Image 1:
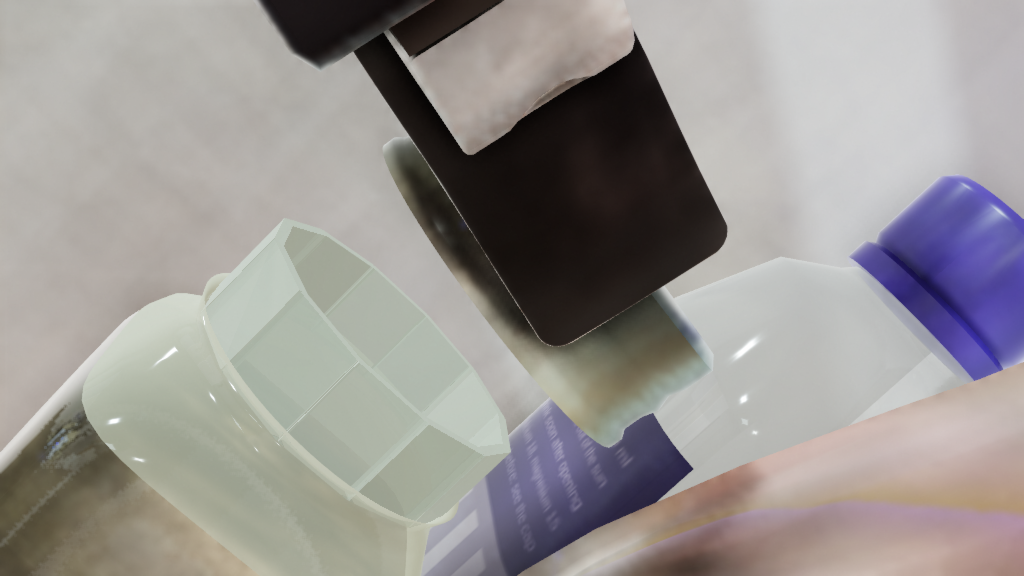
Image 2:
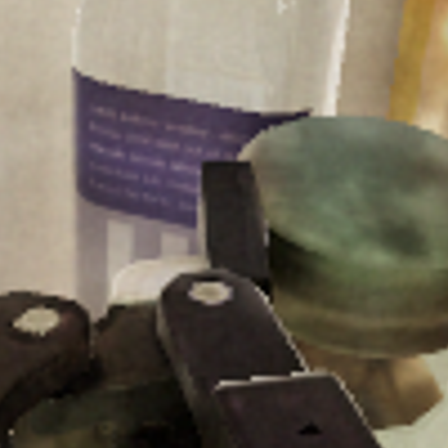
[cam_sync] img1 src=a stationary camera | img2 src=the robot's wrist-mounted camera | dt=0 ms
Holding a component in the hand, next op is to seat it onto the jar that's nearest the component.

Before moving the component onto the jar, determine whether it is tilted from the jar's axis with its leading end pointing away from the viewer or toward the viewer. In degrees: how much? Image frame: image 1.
Toward, 2 degrees
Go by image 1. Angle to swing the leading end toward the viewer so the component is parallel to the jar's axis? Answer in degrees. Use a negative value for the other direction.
-2
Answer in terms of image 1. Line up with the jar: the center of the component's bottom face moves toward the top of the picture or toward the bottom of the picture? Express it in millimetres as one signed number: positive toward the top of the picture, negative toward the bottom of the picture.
5.1
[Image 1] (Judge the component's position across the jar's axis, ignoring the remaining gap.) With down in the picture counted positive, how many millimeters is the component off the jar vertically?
5.1 mm
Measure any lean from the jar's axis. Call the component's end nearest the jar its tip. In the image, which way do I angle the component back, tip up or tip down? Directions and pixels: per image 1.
Tip down
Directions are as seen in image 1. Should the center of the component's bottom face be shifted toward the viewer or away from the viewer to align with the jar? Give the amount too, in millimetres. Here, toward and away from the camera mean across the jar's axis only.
Toward, 1.6 mm
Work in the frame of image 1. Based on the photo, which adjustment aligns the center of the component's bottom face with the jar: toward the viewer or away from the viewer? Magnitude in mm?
Toward, 1.6 mm
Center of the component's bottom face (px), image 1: x=499, y=295
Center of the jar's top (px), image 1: x=397, y=334
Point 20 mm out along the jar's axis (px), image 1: x=515, y=219
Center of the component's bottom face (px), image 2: x=357, y=264
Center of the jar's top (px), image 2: x=345, y=341
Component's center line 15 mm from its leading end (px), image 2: x=371, y=185
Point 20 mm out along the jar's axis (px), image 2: x=359, y=250
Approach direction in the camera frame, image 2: [-0.03, 0.85, 0.53]
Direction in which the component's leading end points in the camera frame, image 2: [-0.07, 0.90, 0.42]
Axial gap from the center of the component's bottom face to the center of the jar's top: 12.0 mm
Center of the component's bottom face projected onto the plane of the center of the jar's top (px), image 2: x=349, y=318
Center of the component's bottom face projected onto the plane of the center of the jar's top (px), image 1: x=429, y=362
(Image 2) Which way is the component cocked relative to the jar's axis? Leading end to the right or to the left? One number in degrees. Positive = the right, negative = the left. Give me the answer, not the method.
-1
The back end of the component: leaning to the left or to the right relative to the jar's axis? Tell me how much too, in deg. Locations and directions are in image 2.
Right, 1 degree
